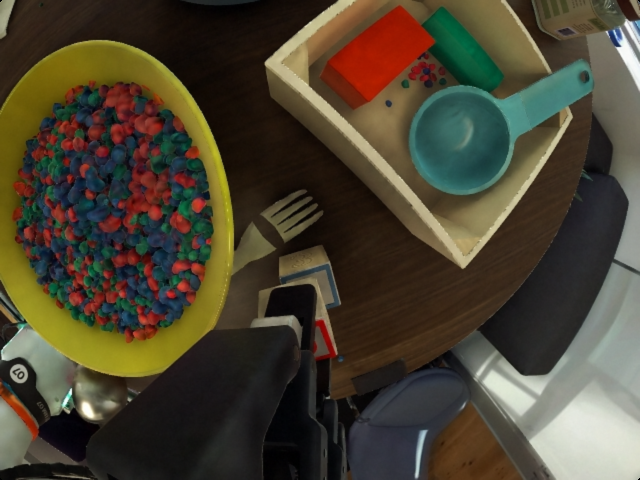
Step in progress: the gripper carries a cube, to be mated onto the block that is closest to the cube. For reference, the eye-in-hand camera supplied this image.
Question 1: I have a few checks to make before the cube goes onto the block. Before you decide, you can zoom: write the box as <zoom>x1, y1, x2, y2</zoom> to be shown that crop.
<zoom>220, 220, 390, 390</zoom>
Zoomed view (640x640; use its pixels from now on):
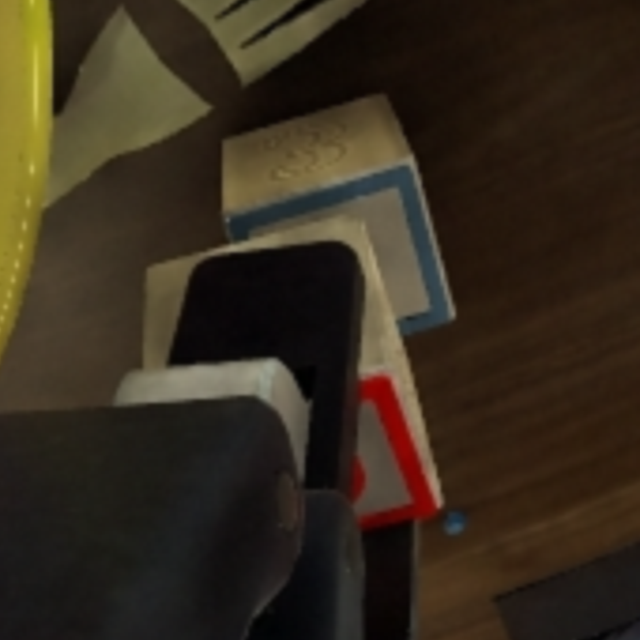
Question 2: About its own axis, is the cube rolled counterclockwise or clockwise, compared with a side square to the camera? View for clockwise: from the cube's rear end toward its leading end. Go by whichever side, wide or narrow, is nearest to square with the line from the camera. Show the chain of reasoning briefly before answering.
Across its leading end, its midline runs from (182, 340) to (384, 286)
Square to the camera, that would run from (176, 324) to (387, 302)
So it's rolled about 12° counterclockwise
=> Counterclockwise
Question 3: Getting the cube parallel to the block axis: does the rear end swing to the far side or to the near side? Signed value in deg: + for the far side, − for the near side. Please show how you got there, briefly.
If it were straight, the cube would be seen about 31° from end-on
It's seen about 43° from end-on
Its rear end leans 43 - 31 = 12° to the far side, so its leading end points to the near side
=> -12
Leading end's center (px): (282, 314)
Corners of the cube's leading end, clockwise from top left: (143, 264), (358, 205), (407, 355), (217, 405)
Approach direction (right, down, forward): [-0.13, -0.31, 0.94]
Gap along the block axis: 10.1 mm
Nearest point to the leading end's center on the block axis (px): (350, 307)
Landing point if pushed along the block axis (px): (278, 279)
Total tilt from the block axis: 12 degrees
